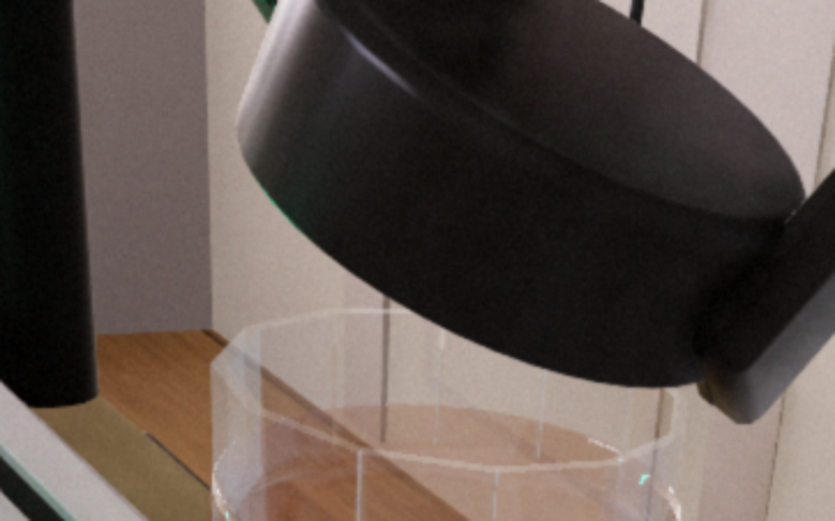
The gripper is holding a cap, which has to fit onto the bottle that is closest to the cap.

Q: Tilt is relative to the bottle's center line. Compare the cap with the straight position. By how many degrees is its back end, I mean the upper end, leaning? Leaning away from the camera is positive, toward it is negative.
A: -11°
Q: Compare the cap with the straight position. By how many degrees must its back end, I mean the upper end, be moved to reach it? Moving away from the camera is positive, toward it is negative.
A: +11°
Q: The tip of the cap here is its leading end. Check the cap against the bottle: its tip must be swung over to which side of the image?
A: Right
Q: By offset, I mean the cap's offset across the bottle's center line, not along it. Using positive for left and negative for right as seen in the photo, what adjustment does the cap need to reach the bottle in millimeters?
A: +2.9 mm
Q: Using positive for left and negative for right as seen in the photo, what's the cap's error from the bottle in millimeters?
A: -2.9 mm
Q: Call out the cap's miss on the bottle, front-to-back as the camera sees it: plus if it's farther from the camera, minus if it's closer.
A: +8.8 mm
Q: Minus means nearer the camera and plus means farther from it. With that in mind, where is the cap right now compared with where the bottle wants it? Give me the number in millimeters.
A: +8.8 mm
